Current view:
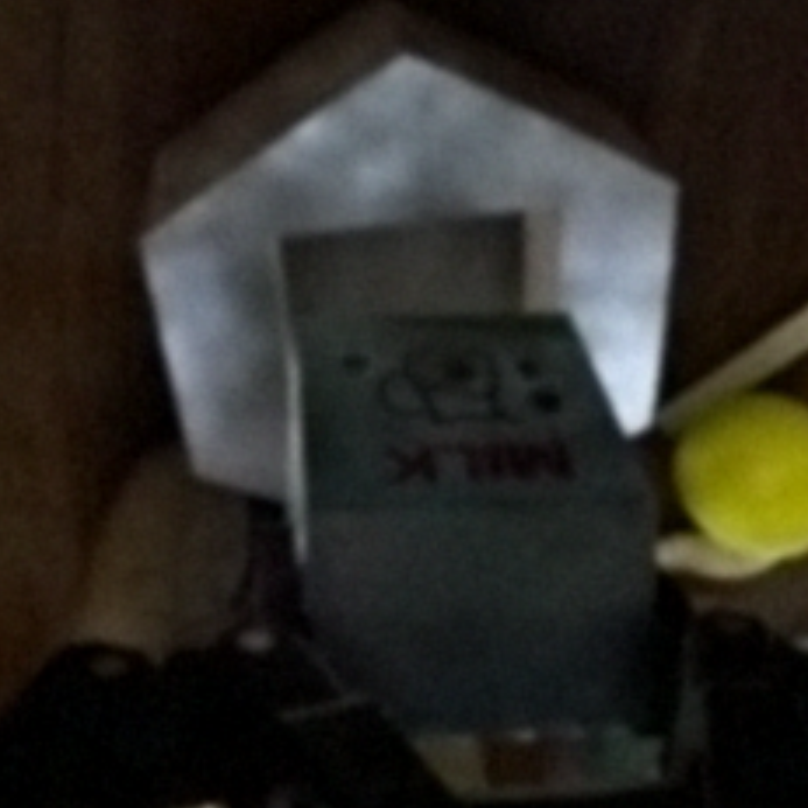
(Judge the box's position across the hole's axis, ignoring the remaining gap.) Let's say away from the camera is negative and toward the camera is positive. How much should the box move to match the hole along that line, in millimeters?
+4.6 mm

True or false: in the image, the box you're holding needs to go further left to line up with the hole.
False

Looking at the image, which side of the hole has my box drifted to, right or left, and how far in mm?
Left, 4.0 mm

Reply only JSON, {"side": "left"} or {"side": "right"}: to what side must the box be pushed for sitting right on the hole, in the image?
{"side": "right"}

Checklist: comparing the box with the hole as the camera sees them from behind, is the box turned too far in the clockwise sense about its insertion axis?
Yes

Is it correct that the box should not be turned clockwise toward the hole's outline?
Yes

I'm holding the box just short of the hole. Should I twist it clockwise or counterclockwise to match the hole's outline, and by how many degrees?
Counterclockwise, 7 degrees.
